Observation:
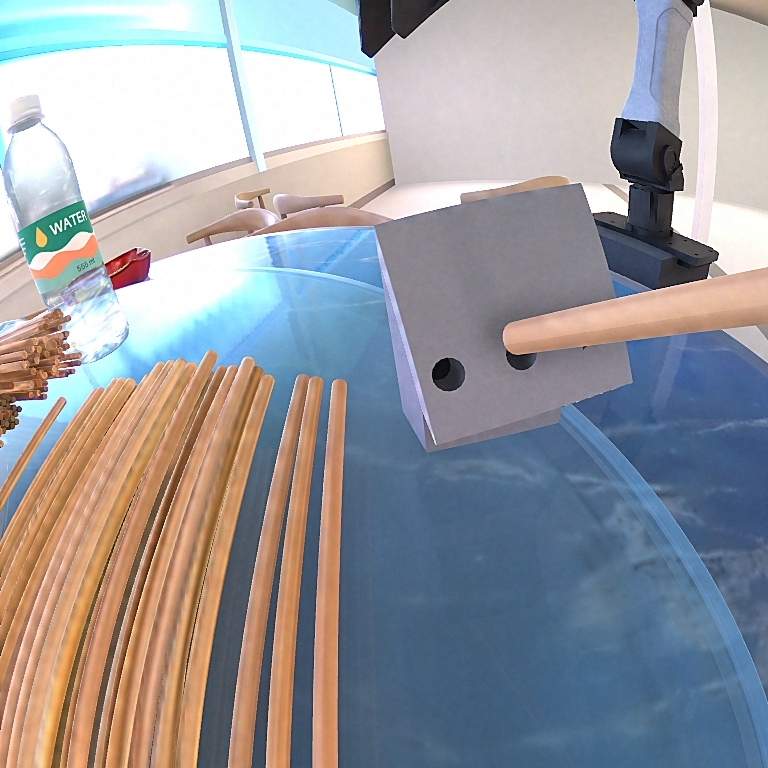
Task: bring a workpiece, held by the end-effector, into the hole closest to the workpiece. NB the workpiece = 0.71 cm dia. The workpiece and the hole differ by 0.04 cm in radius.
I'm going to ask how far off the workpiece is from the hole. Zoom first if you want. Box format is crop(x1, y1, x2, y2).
crop(460, 220, 650, 410)
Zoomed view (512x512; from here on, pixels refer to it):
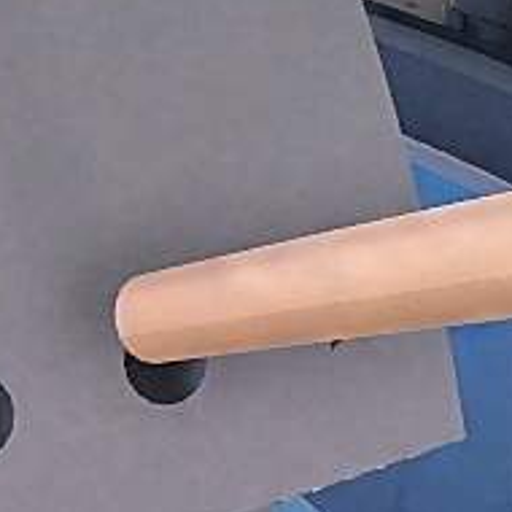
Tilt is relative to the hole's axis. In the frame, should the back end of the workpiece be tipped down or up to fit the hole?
down
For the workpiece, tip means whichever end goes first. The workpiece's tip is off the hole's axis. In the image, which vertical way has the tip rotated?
Down
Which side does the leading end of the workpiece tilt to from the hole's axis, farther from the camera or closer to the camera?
Closer
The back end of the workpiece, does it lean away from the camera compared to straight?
Yes
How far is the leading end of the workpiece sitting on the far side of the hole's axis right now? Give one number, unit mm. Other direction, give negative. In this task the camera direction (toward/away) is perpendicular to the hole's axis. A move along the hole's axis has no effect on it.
-5
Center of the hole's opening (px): x=166, y=360
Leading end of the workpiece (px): x=146, y=319
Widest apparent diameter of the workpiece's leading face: 88 px
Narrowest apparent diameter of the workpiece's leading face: 67 px
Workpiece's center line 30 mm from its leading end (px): x=448, y=265
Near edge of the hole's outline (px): x=123, y=356
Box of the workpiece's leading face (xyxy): [111, 276, 179, 363]
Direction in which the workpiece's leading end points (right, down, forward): [-0.34, 0.02, 0.94]
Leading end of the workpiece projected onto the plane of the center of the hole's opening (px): x=116, y=318
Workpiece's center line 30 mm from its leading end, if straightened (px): x=311, y=327
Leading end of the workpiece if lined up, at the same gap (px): x=200, y=365
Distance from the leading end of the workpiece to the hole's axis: 6 mm
